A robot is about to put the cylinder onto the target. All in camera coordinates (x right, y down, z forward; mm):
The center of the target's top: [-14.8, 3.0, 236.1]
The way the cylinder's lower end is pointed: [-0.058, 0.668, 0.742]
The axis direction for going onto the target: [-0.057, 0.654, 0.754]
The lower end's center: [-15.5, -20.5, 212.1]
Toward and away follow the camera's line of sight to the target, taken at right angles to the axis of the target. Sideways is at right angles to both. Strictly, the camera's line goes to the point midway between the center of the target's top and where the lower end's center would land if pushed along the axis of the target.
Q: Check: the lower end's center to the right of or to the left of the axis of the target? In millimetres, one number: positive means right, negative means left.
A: -2.6
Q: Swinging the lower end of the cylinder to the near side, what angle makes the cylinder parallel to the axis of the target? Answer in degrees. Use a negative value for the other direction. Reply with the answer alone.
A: -1
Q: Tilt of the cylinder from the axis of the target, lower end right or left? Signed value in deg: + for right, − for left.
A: 0
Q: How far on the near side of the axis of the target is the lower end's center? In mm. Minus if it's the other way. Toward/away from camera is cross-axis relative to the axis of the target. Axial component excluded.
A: -2.2
